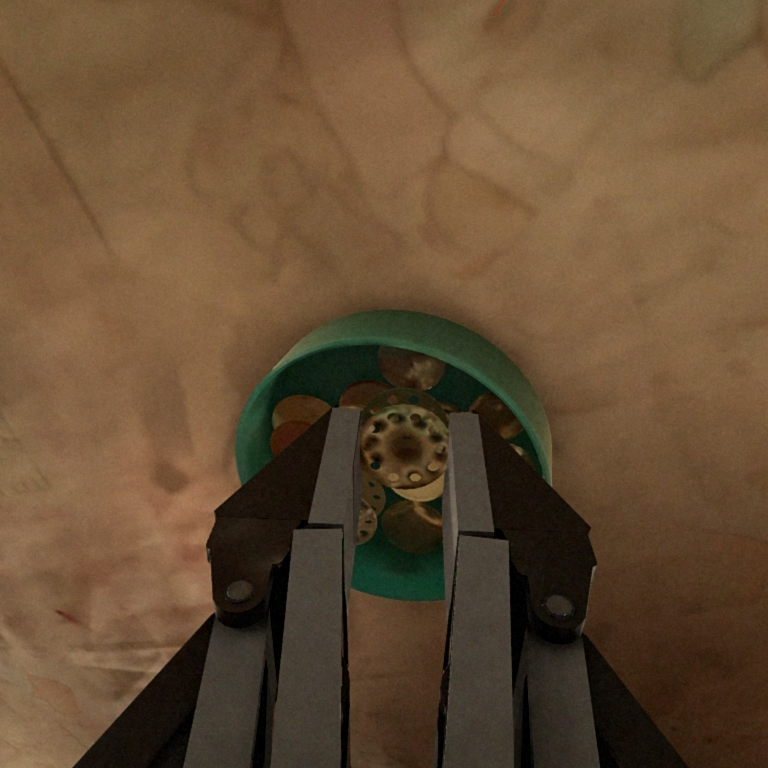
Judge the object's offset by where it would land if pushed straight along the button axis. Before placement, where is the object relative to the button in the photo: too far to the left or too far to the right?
It's too far to the right.
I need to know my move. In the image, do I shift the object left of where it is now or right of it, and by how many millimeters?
Left of it, 4.3 mm
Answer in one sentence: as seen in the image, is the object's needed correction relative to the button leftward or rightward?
Its needed correction is leftward.
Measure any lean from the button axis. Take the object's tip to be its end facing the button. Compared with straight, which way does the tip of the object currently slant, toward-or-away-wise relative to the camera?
Away from the camera
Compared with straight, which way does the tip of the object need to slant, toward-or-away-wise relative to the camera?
Toward the camera
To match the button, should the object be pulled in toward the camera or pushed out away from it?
Pulled in
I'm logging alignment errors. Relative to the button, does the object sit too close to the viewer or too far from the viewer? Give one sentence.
It sits too far from the viewer.
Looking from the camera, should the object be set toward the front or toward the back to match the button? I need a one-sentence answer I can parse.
It should be set toward the front.
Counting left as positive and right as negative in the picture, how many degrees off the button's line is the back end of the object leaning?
-8°
